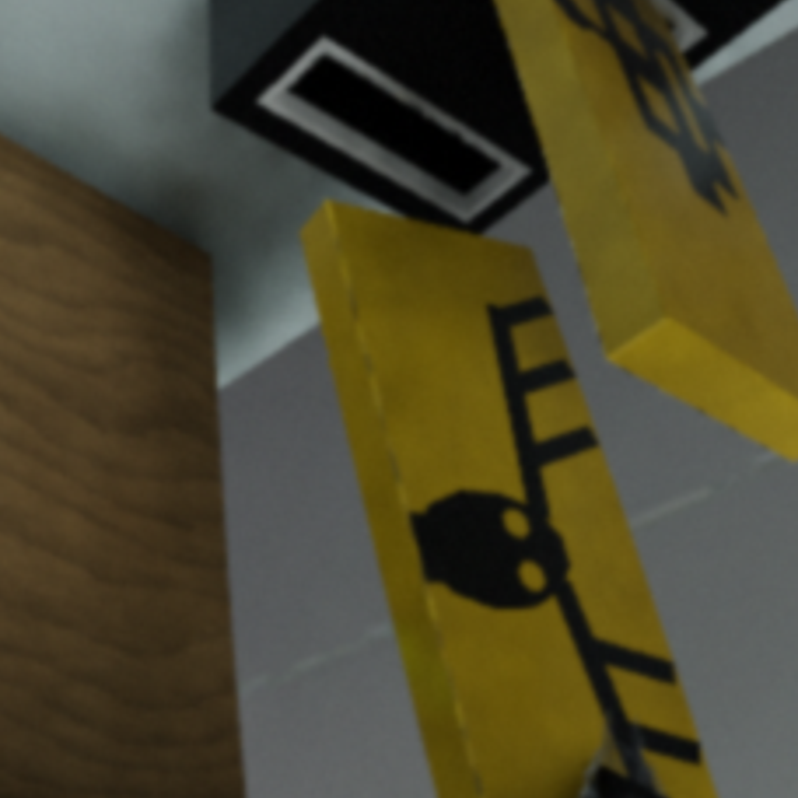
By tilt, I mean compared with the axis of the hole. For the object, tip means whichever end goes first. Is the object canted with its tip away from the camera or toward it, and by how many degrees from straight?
Tip toward the camera, 7°
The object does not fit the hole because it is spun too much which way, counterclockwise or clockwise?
counterclockwise
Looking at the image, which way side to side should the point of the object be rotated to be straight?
Right
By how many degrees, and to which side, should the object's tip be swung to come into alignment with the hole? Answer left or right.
5 degrees, right
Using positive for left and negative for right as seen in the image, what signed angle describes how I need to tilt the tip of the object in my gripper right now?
-5°
